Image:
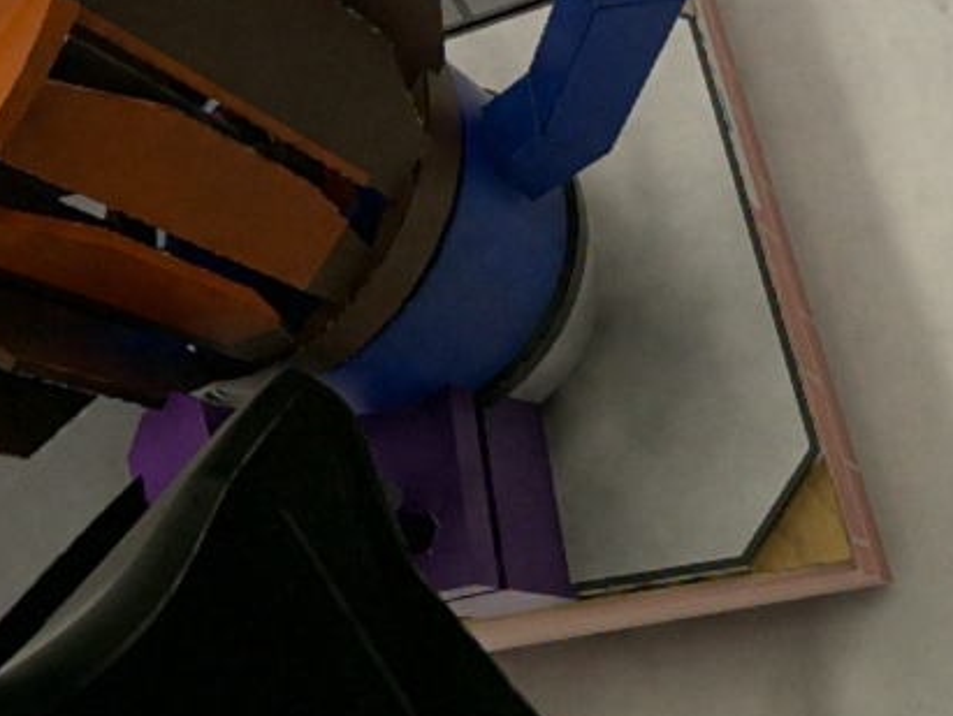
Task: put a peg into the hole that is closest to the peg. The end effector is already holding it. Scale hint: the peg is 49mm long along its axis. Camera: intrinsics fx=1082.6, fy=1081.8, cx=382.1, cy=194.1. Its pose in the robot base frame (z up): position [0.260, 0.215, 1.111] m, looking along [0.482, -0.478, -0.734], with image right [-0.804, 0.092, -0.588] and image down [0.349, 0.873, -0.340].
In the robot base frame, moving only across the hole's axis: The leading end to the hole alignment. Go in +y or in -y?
+y

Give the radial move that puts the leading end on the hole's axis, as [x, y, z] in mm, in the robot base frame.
[-0.7, 4.6, 0.0]

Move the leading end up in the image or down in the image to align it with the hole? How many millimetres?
Down, 4.0 mm

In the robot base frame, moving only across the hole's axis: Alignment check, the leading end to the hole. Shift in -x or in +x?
-x

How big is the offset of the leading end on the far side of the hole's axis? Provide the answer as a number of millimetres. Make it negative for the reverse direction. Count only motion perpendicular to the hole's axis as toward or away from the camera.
2.3

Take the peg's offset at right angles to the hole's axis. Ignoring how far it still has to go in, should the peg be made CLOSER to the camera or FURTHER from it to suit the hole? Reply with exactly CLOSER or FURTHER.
CLOSER

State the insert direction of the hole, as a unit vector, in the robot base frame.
[0.00, 0.00, -1.00]
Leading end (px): [395, 499]
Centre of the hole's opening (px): [412, 530]
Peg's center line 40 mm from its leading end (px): [217, 460]
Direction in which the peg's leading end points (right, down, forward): [0.60, 0.33, 0.73]
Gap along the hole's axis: 2.7 mm
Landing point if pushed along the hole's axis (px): [405, 501]
